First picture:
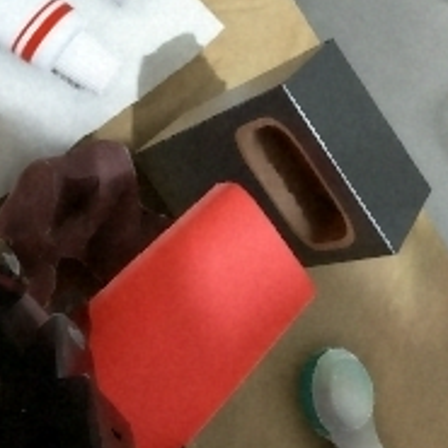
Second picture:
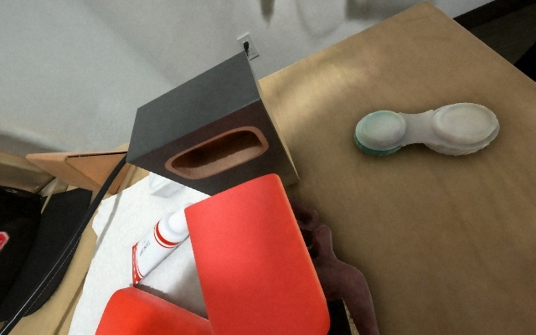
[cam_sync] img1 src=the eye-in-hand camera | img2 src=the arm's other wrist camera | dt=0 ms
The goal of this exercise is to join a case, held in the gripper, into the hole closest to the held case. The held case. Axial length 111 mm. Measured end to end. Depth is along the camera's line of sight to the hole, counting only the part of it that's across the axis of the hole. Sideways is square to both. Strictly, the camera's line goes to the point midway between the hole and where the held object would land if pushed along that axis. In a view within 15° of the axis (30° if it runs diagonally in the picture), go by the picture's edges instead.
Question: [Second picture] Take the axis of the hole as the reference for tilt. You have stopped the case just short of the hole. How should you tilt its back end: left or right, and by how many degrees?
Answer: Left, 9°

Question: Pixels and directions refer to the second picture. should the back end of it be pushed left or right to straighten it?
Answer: left

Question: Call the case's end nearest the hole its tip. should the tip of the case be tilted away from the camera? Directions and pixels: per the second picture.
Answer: yes

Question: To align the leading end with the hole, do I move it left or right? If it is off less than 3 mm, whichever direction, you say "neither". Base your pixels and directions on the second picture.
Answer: Left

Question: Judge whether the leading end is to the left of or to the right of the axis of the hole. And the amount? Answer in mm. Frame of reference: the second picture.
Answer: Right, 4.3 mm
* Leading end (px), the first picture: (265, 238)
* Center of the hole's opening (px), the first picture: (293, 185)
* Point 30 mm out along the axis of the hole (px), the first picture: (240, 249)
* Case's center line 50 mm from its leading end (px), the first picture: (131, 377)
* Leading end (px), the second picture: (233, 192)
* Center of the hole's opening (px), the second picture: (218, 156)
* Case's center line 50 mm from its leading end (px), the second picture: (274, 327)
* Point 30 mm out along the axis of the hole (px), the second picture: (225, 219)
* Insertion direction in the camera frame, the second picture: [-0.23, -0.84, 0.48]
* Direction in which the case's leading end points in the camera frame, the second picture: [-0.34, -0.91, 0.24]
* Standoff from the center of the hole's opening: 19.9 mm
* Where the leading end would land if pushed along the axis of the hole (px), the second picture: (227, 154)
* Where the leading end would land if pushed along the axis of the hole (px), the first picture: (297, 197)
